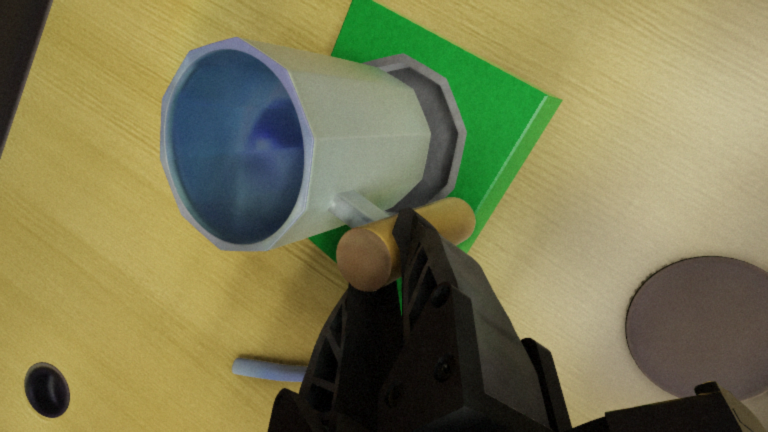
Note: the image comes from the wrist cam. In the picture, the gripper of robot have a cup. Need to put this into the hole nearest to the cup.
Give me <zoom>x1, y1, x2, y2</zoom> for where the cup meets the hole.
<zoom>120, 0, 530, 410</zoom>
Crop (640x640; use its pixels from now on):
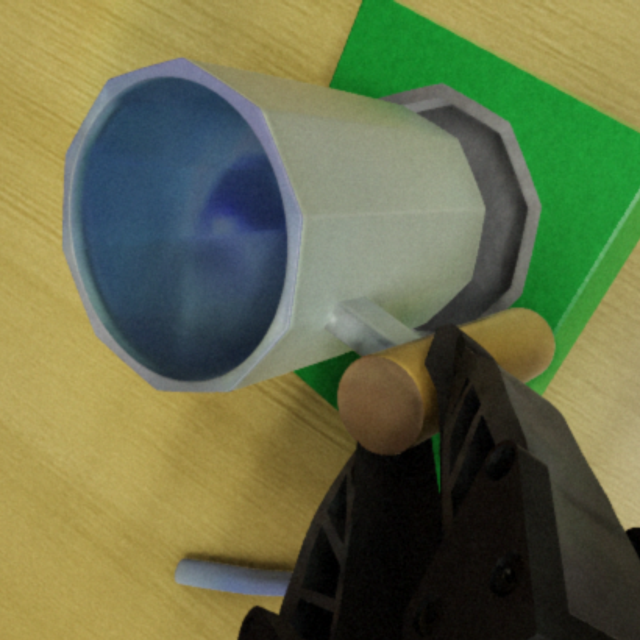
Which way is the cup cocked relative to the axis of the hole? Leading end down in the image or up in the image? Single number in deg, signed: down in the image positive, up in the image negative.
-2
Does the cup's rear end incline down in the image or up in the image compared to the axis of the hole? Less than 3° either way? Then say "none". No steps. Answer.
none
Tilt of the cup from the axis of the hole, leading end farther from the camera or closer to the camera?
farther
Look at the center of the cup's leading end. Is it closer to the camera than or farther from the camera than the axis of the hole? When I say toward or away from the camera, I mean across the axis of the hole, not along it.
farther
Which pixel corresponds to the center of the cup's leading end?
[384, 220]
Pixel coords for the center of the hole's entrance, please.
[417, 222]
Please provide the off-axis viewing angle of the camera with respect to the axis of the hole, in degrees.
33°
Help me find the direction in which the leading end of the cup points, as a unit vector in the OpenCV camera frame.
[0.49, -0.17, 0.86]
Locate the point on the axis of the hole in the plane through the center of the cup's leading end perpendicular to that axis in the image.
[410, 222]
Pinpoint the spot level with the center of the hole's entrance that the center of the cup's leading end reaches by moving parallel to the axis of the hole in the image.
[391, 220]
